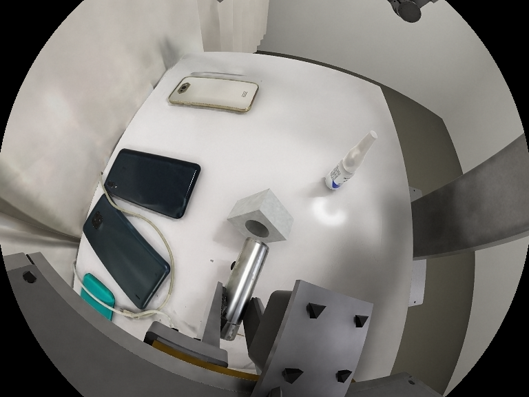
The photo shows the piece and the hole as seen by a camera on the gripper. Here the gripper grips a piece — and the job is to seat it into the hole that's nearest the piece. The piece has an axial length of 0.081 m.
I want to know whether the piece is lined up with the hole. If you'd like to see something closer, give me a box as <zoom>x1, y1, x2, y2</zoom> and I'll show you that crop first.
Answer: <zoom>160, 170, 330, 340</zoom>
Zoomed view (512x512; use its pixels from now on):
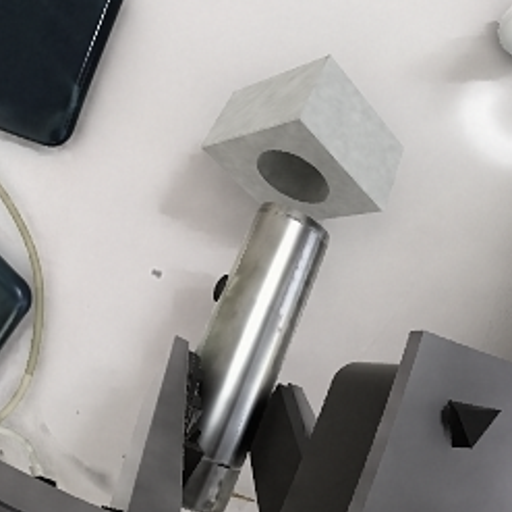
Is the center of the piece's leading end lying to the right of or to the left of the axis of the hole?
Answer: Right
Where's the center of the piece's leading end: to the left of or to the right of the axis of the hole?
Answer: Right
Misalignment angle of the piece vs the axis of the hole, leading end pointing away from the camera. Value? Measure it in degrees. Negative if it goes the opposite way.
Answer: -9.1
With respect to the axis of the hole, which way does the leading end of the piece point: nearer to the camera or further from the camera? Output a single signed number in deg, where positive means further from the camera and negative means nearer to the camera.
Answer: -9.1
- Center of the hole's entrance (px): (293, 178)
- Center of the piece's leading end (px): (295, 223)
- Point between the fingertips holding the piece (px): (223, 395)
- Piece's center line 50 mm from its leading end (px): (222, 389)
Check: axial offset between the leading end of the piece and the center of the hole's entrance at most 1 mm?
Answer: No
